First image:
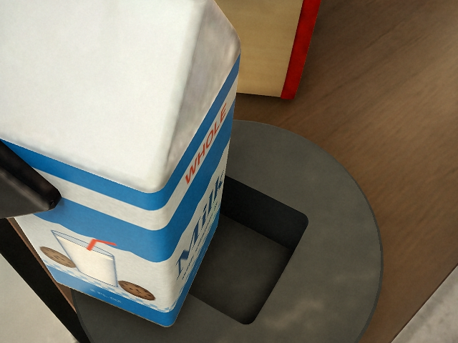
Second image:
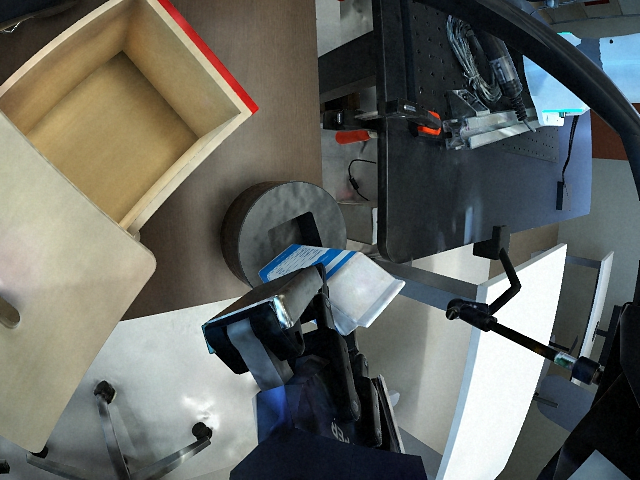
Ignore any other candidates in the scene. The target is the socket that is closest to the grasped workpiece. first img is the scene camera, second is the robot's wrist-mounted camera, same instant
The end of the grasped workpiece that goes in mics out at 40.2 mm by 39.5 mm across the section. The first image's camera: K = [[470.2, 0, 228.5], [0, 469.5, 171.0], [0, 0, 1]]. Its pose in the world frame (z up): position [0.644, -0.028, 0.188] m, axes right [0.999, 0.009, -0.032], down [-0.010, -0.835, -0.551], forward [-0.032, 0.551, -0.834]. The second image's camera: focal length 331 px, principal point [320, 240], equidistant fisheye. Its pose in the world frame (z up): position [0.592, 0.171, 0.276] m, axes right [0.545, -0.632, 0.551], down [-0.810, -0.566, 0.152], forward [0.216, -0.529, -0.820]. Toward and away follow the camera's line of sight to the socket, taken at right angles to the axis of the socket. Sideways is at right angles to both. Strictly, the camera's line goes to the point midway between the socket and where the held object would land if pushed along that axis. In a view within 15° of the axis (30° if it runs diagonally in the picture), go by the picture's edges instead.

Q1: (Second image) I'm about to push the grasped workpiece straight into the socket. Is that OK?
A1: Not yet. Swing the grasped workpiece's rear end 6° down in the image, pivoting on its leading end. Roll it 10° clockwise, as seen from its rear end. Move the grasped workpiece 27 mm up in the image. Then guide it straight in.
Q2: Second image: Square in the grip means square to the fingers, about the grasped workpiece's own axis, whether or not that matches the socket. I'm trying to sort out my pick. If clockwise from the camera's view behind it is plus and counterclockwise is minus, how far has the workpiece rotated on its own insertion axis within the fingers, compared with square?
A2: 2°
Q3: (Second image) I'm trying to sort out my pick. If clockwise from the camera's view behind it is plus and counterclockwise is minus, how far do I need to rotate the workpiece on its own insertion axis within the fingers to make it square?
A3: -2°
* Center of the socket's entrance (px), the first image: [224, 238]
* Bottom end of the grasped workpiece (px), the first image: [140, 250]
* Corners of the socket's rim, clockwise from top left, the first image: [204, 164], [313, 217], [250, 329], [132, 259]
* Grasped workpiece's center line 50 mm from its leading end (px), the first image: [123, 158]
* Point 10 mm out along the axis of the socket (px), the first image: [223, 224]
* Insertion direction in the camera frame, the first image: [0.03, 0.55, 0.83]
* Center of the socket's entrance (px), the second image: [297, 244]
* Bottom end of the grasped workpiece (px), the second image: [286, 276]
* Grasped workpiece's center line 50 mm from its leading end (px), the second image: [325, 286]
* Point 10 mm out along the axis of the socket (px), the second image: [303, 246]
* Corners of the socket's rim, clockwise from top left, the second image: [266, 231], [311, 209], [325, 255], [283, 279]
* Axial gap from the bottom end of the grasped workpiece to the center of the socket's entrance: 4 mm
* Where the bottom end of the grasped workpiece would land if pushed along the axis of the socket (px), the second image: [284, 274]
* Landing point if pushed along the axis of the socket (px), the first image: [142, 255]
